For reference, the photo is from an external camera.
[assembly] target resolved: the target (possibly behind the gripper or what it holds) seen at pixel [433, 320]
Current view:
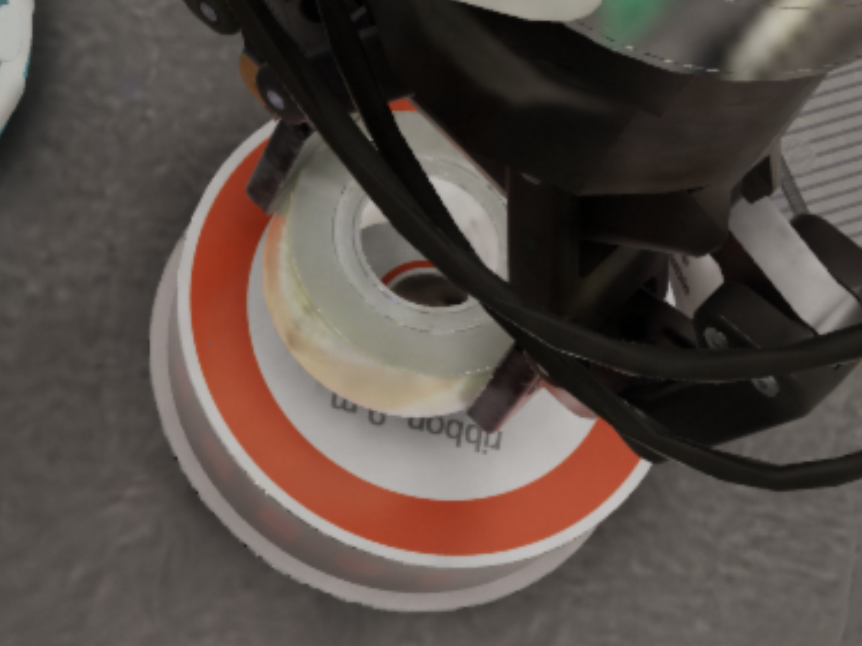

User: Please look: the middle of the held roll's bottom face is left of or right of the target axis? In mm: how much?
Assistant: Left, 8.5 mm
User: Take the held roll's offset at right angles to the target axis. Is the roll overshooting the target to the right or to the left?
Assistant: left
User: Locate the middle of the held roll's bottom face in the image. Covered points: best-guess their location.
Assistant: (409, 290)
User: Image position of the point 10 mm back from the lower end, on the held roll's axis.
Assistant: (424, 267)
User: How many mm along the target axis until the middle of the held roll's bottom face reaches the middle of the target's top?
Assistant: 12.4 mm
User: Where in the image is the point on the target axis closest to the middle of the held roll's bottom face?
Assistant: (452, 293)
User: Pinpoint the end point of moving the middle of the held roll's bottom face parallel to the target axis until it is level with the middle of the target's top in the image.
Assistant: (390, 317)
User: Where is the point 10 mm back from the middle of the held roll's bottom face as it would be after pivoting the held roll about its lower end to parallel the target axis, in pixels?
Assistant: (424, 267)
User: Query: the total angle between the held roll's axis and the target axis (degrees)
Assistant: 1°
